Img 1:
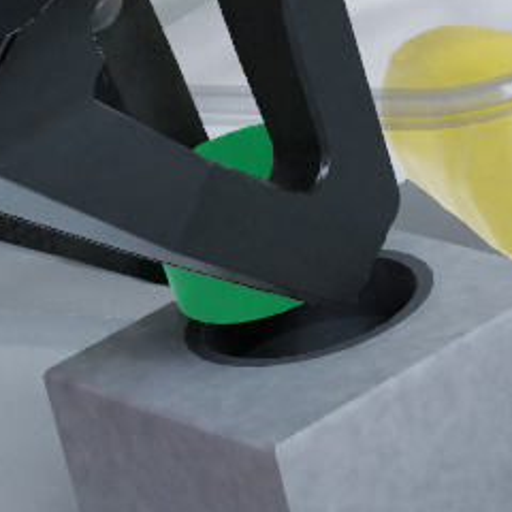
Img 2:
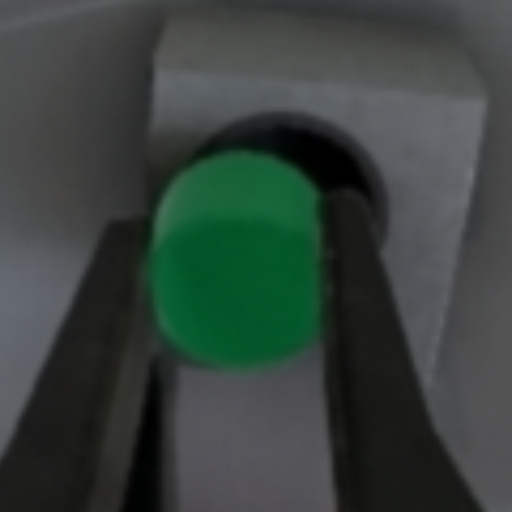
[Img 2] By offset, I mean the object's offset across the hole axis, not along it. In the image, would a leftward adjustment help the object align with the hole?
No
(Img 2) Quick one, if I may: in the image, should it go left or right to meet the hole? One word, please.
right
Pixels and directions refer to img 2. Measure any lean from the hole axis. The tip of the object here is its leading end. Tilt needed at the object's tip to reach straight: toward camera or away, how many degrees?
Away, 7°
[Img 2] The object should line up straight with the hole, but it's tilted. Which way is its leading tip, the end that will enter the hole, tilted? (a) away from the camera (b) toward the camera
b
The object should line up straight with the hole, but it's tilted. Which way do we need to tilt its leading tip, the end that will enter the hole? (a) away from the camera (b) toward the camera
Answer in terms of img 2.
a
